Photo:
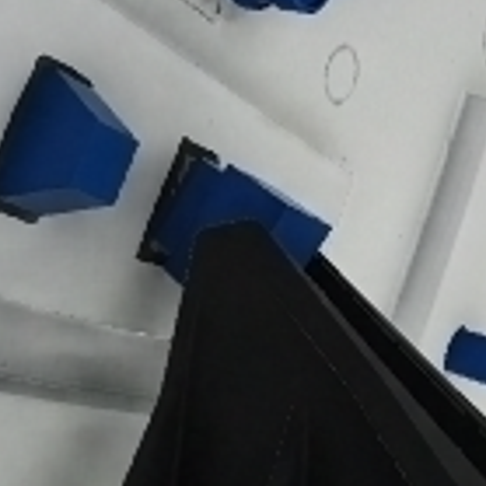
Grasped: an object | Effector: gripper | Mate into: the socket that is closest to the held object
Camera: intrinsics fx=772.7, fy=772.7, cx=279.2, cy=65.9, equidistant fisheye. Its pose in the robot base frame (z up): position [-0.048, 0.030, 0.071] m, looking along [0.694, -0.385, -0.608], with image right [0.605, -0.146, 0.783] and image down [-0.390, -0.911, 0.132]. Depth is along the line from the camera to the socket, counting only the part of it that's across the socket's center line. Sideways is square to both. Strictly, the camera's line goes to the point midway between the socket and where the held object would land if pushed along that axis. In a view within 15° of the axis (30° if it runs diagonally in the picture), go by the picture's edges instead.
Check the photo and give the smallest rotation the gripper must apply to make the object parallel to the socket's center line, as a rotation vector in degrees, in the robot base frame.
[-5, 15, 0]
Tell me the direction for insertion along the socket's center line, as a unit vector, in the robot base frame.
[0.00, 0.00, -1.00]
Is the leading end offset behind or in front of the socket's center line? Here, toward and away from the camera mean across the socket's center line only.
In front
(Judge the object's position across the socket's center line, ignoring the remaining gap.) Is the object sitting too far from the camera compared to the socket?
No
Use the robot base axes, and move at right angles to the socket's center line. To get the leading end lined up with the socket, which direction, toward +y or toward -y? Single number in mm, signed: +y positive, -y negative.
-3.2
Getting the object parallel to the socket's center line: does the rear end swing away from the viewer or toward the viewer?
Away
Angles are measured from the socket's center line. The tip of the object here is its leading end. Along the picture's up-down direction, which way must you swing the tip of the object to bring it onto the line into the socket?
Downward
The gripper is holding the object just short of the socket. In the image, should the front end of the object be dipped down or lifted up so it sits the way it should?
down
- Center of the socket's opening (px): (185, 208)
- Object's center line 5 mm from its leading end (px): (202, 213)
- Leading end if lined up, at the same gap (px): (196, 212)
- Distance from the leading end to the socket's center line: 3.4 mm
